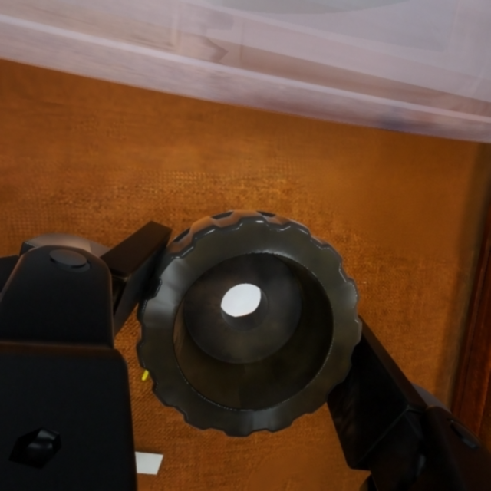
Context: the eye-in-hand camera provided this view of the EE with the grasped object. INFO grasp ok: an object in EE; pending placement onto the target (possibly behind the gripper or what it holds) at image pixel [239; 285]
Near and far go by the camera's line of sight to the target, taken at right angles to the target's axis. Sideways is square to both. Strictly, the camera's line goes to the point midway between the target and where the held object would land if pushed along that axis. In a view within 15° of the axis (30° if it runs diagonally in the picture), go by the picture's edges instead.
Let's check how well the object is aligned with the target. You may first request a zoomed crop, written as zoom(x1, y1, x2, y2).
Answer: zoom(160, 160, 400, 400)
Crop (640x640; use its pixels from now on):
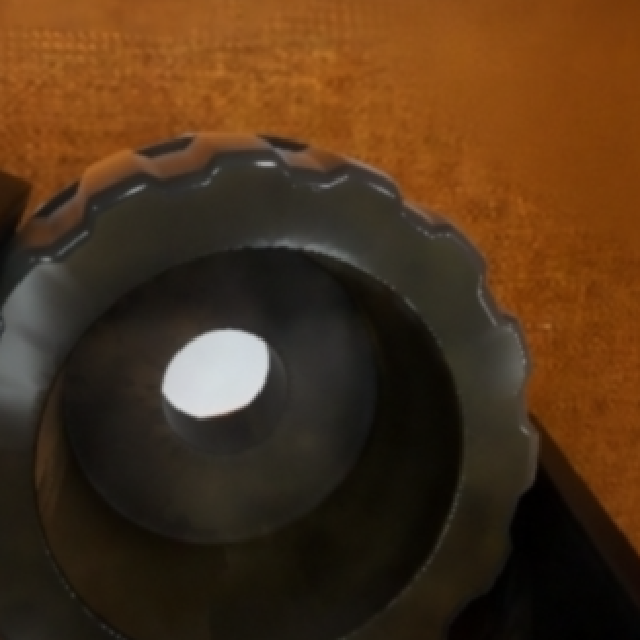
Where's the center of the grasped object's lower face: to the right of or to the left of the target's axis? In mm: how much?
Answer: 1.5 mm left
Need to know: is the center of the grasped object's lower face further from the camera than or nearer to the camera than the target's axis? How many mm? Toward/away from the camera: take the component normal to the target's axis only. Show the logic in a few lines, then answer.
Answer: Leading end at (211, 361), target at (211, 333)
Gap along the axis ≈ 3.3 mm
Pushed straight on, it lands at (208, 354)
Its miss has a component of 17.5 px further from the camera
Scale that way ≈ 6.87 px/mm
Offset = 17.5 / 6.87 = 2.5 mm
=> 2.5 mm further
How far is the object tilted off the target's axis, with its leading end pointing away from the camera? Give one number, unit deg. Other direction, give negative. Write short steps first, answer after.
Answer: If it were straight, the object would be seen about 20° from end-on
It's seen about 19° from end-on
Its rear end leans 20 - 19 = 1° nearer to the camera, so its leading end points further from the camera
=> +1
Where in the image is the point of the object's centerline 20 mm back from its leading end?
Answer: (237, 417)
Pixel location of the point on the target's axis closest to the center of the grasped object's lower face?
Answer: (214, 340)
